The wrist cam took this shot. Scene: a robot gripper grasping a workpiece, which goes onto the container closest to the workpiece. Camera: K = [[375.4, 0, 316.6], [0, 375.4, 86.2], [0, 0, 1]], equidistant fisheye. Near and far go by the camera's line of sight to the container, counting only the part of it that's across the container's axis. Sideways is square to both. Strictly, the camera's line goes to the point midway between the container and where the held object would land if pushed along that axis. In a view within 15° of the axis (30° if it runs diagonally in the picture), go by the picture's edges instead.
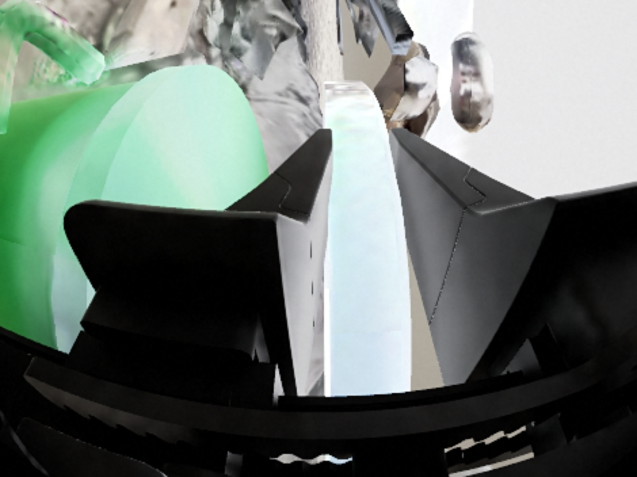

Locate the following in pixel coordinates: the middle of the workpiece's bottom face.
(325, 299)
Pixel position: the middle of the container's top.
(227, 277)
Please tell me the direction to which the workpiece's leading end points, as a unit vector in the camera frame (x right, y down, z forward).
[-1.00, 0.01, 0.01]
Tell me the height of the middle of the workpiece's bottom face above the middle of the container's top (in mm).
43.1
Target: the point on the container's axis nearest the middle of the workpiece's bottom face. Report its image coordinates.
(319, 281)
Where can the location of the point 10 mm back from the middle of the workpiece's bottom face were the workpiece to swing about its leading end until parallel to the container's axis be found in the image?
(345, 298)
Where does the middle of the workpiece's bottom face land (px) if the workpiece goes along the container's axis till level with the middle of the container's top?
(242, 295)
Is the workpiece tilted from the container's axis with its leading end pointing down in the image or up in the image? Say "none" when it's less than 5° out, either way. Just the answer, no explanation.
none
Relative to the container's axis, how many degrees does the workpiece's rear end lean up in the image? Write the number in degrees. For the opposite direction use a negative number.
1
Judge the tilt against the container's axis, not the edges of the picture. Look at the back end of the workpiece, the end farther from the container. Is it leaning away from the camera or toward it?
Away
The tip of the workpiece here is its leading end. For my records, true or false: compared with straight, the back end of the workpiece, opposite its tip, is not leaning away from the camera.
False
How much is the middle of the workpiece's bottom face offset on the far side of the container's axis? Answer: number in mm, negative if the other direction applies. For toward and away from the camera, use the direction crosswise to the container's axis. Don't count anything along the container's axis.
23.9
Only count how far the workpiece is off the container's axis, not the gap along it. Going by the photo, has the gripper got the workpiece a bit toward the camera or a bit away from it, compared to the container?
A bit away from the camera, 23.9 mm.
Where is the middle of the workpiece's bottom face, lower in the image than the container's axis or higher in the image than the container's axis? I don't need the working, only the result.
Lower
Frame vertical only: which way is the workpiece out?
Toward the bottom
